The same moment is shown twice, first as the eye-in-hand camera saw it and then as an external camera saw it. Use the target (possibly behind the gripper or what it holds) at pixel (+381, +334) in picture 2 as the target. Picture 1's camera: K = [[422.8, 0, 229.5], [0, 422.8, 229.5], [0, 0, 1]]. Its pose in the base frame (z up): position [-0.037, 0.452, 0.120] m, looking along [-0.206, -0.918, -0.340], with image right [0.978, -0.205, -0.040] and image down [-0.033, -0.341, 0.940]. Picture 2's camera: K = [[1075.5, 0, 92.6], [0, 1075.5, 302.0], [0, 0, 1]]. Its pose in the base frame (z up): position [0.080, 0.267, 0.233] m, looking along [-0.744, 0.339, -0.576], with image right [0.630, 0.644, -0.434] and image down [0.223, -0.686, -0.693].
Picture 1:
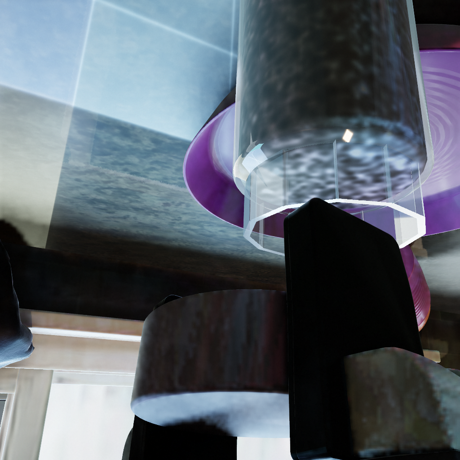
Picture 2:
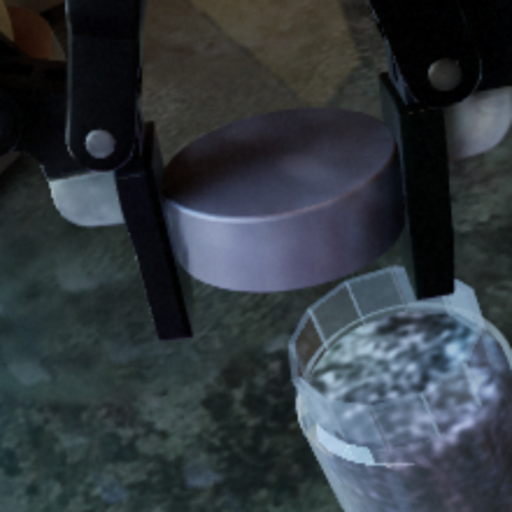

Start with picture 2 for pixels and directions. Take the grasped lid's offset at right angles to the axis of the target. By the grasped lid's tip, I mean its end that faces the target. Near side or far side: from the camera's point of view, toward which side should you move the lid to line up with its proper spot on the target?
Near side

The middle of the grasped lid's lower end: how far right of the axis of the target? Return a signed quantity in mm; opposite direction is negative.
-8

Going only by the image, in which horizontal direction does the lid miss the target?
Leftward

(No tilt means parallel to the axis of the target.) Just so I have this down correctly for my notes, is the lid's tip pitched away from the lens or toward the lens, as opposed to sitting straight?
Toward

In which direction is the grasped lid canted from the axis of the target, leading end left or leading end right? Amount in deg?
12 deg left
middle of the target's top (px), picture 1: x=330, y=234
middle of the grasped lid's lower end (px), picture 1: x=254, y=336
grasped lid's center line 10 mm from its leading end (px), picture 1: x=253, y=390
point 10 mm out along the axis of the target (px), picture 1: x=333, y=281
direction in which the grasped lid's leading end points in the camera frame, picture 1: [0.04, -0.83, 0.55]
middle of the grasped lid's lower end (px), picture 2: x=288, y=229
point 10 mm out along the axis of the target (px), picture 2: x=366, y=297
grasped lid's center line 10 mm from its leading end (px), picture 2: x=279, y=182
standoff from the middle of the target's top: 21 mm
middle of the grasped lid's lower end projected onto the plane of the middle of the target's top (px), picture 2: x=323, y=307
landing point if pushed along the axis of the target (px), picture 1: x=256, y=233
